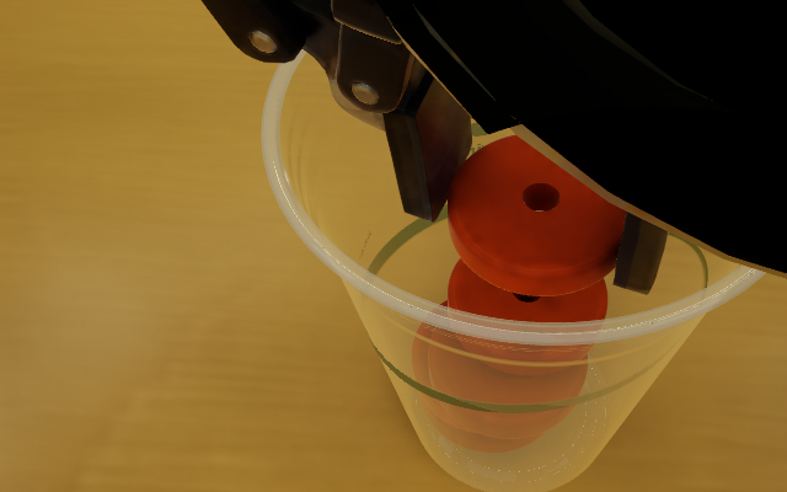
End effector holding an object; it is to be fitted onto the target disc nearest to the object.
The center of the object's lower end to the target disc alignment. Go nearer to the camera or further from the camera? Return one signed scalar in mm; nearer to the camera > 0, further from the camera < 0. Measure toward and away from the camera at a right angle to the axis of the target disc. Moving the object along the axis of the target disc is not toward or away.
-3
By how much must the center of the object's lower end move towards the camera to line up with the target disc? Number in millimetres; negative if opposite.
-3
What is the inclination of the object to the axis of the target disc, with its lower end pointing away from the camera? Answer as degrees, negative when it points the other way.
1
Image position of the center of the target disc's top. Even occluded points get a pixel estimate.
(527, 288)
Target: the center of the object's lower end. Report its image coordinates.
(538, 224)
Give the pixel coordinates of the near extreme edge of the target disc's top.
(520, 357)
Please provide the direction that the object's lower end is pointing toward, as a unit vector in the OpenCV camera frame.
[0.06, 0.60, 0.80]
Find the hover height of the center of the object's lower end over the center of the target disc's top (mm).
28
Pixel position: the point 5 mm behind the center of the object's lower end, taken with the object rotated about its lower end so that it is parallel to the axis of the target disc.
(540, 209)
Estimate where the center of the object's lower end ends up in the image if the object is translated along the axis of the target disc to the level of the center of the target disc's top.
(529, 300)
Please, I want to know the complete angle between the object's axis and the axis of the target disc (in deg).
1
